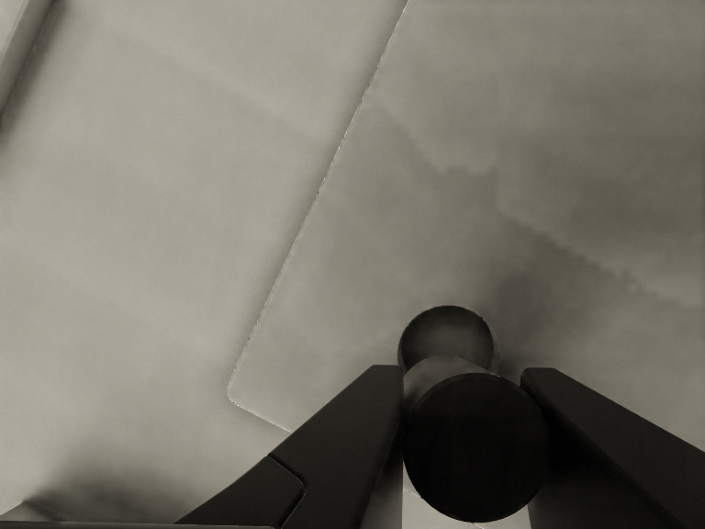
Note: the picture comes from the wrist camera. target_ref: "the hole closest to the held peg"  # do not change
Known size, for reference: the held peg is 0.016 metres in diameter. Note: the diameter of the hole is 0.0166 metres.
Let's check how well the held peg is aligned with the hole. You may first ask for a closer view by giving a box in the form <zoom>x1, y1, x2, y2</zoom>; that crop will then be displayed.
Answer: <zoom>250, 239, 540, 529</zoom>
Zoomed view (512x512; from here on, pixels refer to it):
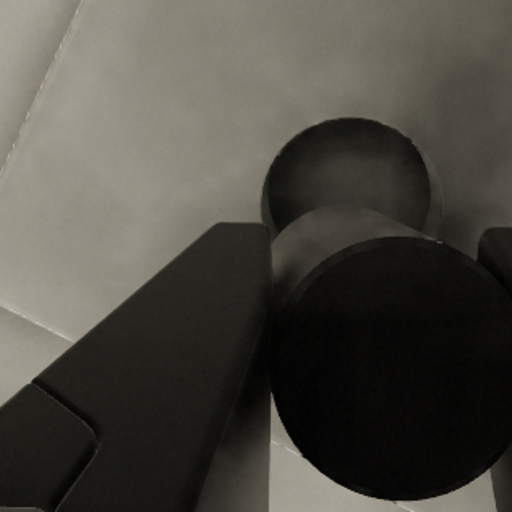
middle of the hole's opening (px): (351, 206)
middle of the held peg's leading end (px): (343, 290)
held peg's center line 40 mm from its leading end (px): (386, 348)
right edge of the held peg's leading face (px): (429, 291)
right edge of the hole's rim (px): (441, 207)
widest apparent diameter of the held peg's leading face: 172 px
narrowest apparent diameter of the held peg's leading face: 169 px
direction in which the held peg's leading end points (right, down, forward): [0.04, 0.07, 1.00]

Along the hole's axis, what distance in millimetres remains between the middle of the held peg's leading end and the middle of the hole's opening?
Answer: Hard to tell when looking along the axis: probably 0 to 9 mm. A side view would help.
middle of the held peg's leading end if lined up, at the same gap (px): (351, 207)
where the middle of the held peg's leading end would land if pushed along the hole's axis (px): (343, 288)

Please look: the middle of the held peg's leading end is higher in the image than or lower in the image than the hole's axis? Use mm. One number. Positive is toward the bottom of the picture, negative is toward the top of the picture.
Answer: 7.8

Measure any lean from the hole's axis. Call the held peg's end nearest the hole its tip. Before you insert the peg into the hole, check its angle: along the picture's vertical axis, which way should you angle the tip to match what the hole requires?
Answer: Up

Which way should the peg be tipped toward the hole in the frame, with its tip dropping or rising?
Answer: rising

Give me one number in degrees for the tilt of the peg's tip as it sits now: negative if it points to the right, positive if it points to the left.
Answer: +3.4°

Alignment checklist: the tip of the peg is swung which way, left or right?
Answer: left

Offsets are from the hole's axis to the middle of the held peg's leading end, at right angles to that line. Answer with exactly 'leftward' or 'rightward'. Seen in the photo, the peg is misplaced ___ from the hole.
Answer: leftward

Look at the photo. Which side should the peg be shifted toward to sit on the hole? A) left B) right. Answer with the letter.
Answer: B
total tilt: 5.0°
